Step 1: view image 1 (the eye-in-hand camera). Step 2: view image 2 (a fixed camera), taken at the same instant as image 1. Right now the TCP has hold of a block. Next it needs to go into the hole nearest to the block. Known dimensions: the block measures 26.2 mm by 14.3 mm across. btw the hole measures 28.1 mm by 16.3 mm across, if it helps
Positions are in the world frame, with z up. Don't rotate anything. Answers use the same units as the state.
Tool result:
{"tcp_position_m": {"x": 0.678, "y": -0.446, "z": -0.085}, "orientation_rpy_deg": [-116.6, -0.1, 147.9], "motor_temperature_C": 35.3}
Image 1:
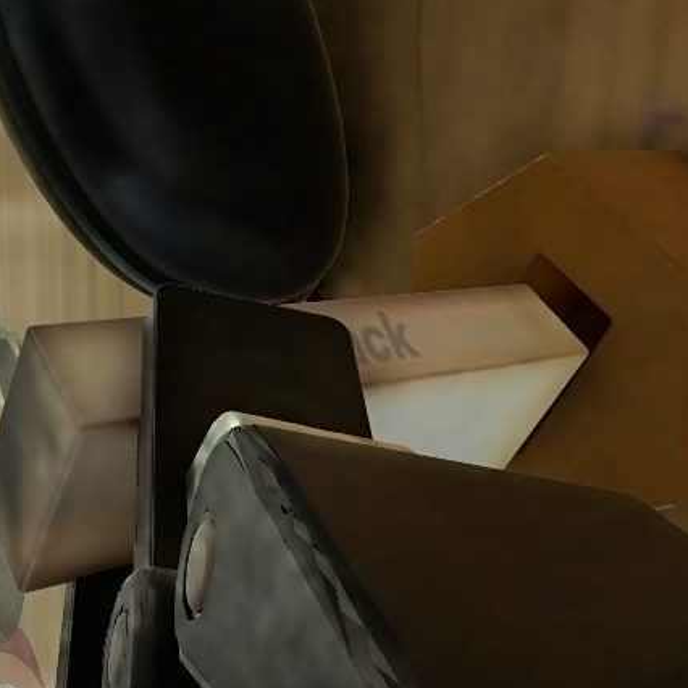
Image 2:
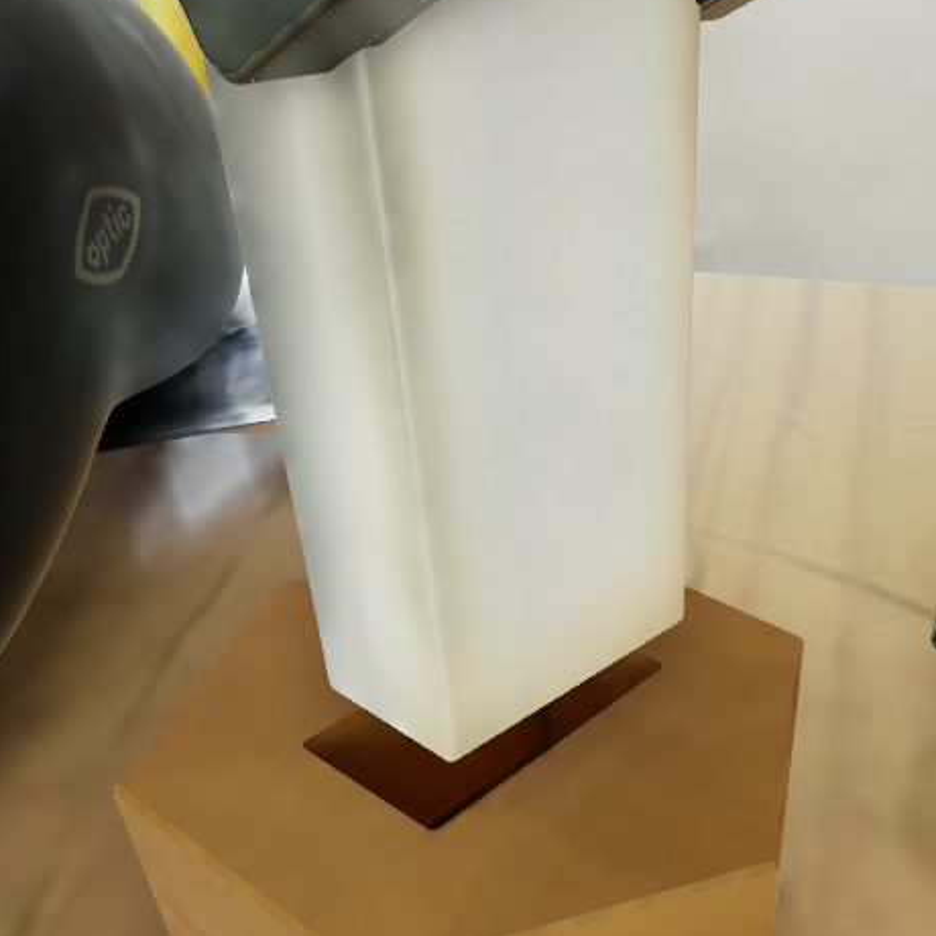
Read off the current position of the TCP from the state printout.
{"x": 0.678, "y": -0.446, "z": -0.085}
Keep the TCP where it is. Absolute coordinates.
{"x": 0.678, "y": -0.446, "z": -0.085}
